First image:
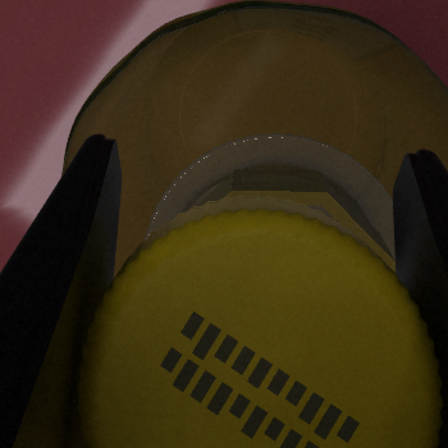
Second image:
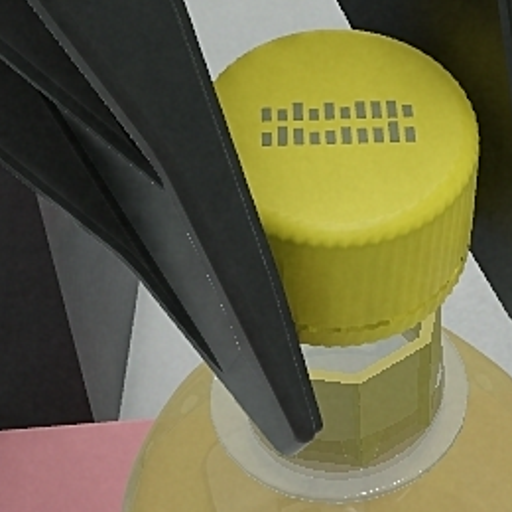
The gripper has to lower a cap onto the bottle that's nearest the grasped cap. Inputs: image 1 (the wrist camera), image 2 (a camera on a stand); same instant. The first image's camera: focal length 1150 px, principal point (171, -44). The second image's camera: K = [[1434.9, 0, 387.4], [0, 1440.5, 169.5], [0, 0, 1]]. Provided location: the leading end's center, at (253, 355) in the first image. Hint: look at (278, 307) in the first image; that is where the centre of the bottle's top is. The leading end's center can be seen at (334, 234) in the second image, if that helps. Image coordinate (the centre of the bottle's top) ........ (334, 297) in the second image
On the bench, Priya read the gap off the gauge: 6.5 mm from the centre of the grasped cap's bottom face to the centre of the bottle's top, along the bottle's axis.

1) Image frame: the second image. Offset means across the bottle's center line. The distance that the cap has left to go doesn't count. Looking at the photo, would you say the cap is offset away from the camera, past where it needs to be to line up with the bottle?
Yes

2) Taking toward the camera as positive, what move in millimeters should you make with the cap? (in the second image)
4.1 mm

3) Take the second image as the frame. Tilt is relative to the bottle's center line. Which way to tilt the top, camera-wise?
Away from the camera.

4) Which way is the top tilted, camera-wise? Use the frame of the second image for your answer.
Toward the camera.

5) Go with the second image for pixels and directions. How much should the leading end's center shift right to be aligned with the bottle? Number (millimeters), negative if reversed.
-0.5

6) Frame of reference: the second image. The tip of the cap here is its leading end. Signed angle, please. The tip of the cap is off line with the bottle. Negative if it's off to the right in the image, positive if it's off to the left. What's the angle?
2°

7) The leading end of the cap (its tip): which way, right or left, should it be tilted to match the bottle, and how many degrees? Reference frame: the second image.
Right, 2°
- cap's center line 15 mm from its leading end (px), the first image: (257, 387)
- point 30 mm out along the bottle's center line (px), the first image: (285, 404)
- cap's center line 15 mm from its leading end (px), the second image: (335, 151)
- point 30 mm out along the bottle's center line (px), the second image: (323, 108)
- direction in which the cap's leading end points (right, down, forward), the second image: [-0.03, 0.64, 0.76]
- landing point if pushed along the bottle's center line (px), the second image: (336, 272)
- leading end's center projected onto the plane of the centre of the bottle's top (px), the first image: (254, 337)

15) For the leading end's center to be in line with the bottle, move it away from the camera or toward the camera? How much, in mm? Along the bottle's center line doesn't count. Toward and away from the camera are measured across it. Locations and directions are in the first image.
toward, 3.1 mm

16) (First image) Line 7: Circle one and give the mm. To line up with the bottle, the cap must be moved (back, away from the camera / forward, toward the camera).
Forward, toward the camera, 3.1 mm
